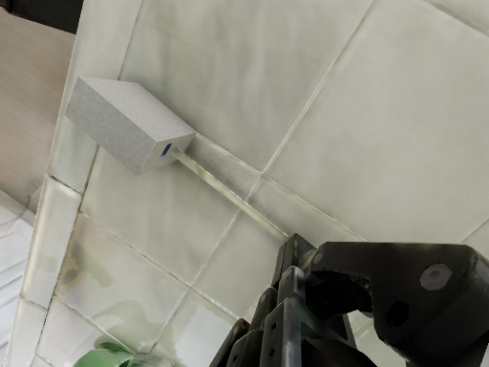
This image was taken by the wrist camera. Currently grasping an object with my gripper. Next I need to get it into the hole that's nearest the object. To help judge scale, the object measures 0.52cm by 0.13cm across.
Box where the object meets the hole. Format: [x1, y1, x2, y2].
[130, 120, 230, 220]
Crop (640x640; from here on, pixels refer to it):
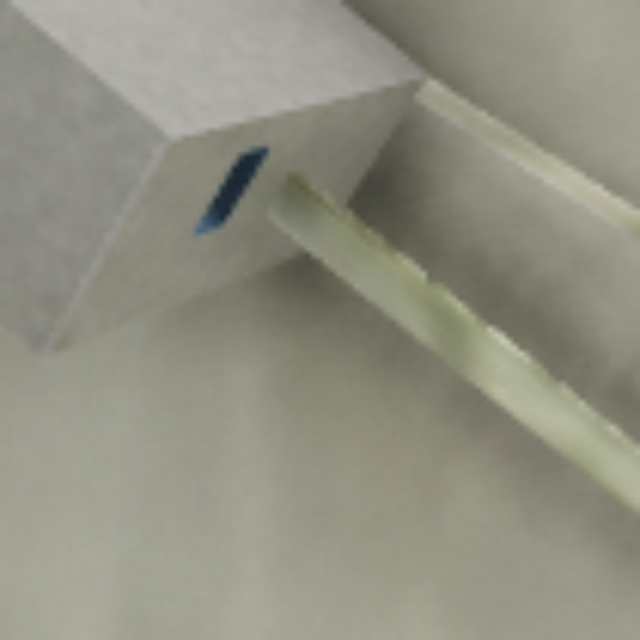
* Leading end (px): [280, 193]
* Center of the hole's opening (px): [231, 191]
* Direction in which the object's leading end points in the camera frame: [-0.78, -0.62, -0.02]
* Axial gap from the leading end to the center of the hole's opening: 0.5 mm
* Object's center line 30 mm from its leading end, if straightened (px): [534, 407]
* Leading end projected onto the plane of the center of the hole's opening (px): [276, 189]
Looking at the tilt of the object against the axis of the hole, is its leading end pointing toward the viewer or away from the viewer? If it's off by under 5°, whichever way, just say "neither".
neither
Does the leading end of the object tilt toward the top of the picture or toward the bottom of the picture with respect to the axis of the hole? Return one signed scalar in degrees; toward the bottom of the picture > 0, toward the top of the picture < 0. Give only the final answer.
1
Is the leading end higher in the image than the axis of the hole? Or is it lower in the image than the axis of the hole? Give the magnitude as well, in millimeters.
Higher, 2.6 mm
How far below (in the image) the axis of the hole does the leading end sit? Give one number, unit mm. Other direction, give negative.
-2.6
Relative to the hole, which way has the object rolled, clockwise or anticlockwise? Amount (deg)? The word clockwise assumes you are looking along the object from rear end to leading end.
Hard to tell from this view: probably between 37° clockwise and 12° anticlockwise. A closer look or another angle would help.
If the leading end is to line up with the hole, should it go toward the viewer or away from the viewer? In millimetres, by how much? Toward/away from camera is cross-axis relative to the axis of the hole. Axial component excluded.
Toward, 8.6 mm
